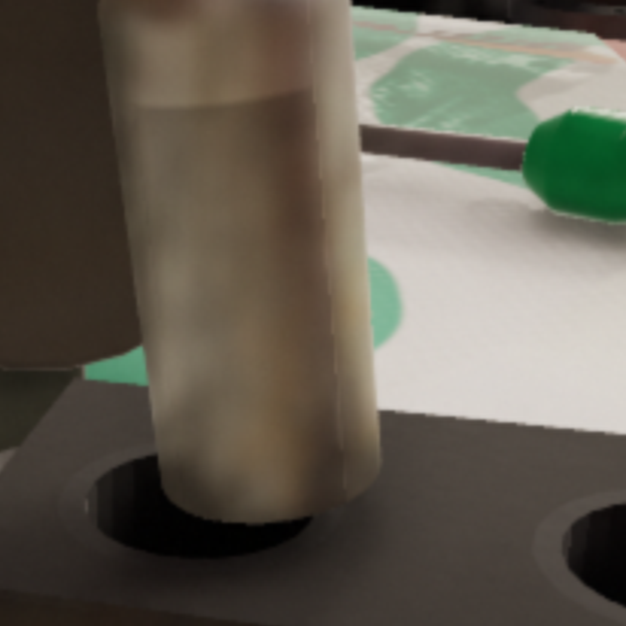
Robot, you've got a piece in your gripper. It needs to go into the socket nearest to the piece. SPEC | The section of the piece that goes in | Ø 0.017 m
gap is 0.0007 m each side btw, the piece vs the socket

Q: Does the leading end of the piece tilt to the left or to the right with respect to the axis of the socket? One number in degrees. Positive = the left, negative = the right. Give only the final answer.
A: -7
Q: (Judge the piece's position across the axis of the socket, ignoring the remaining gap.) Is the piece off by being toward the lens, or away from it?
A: Toward the lens, 1.2 mm.
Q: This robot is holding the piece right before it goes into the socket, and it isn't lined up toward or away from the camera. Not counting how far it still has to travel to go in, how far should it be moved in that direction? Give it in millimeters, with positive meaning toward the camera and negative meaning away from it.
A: -1.2 mm
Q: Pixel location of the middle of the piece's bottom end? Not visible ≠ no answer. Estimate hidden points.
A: (270, 476)
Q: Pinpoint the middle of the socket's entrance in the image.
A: (200, 500)
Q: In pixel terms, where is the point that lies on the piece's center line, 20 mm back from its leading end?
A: (244, 223)
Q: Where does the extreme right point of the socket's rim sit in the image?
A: (318, 502)
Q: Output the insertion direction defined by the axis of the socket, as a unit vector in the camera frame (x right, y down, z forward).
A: [0.02, 0.87, 0.49]
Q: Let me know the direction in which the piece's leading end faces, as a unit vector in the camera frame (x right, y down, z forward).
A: [0.13, 0.87, 0.47]
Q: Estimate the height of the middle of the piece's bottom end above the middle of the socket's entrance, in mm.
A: 2.9
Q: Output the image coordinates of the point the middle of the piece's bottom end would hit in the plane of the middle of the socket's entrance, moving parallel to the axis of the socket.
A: (269, 509)
